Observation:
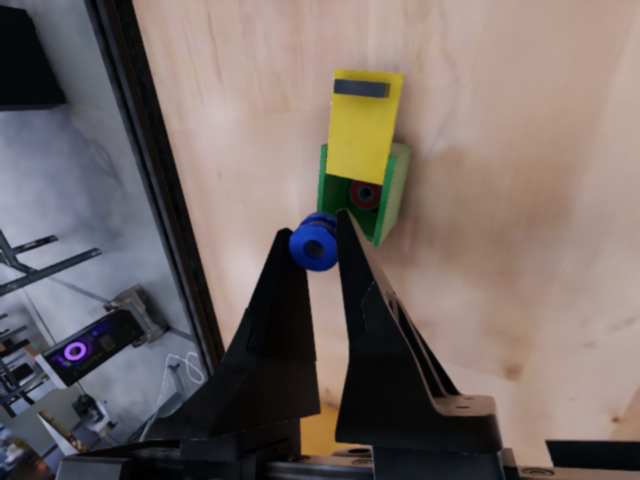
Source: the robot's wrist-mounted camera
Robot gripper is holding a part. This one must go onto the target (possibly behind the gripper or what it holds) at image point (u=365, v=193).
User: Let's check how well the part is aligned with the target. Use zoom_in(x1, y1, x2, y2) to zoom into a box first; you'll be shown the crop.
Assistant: zoom_in(300, 160, 420, 280)
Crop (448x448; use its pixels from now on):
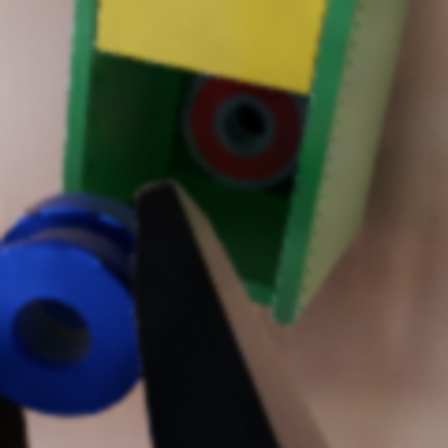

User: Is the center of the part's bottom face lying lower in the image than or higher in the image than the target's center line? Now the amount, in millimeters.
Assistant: Lower, 5 mm

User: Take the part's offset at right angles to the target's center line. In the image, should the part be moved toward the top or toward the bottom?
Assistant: Top

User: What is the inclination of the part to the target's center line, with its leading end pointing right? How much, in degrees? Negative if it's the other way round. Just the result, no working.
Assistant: -11

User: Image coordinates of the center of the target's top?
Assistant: (244, 125)

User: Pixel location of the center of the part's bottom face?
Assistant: (87, 274)

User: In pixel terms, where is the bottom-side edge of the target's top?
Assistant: (239, 189)

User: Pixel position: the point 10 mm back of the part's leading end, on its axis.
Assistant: (62, 316)

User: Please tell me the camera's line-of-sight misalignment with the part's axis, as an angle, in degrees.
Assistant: 30°

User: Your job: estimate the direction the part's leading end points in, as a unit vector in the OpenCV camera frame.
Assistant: [0.27, -0.45, 0.85]

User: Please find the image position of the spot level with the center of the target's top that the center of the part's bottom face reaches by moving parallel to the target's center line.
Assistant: (220, 159)
